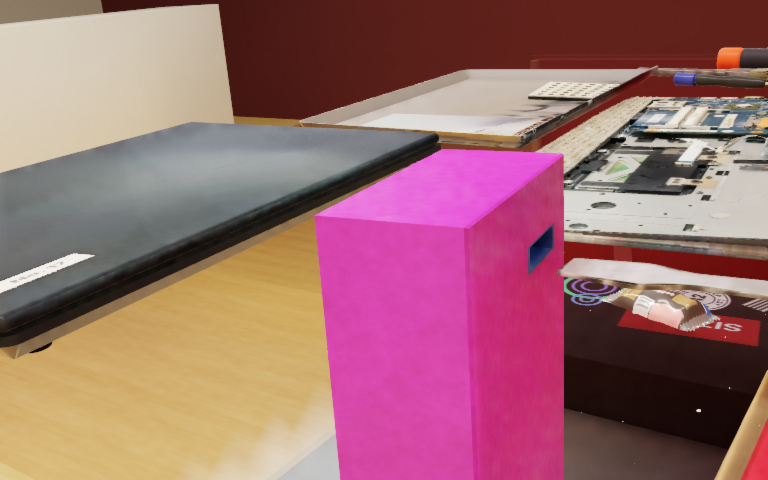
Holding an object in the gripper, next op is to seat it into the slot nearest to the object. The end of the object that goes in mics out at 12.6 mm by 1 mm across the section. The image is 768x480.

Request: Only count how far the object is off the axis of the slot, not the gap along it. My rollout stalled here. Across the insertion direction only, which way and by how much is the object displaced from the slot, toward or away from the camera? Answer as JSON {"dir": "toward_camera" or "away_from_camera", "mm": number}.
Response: {"dir": "toward_camera", "mm": 10.1}

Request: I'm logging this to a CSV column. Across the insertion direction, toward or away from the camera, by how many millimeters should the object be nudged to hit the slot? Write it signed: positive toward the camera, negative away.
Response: -10.1

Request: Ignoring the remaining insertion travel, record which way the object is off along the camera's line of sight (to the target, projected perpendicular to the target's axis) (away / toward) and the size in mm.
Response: Toward, 10.1 mm

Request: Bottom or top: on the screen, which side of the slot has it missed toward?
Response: bottom

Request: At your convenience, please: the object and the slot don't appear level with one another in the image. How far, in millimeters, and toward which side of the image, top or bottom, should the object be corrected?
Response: Toward the top, 3.6 mm
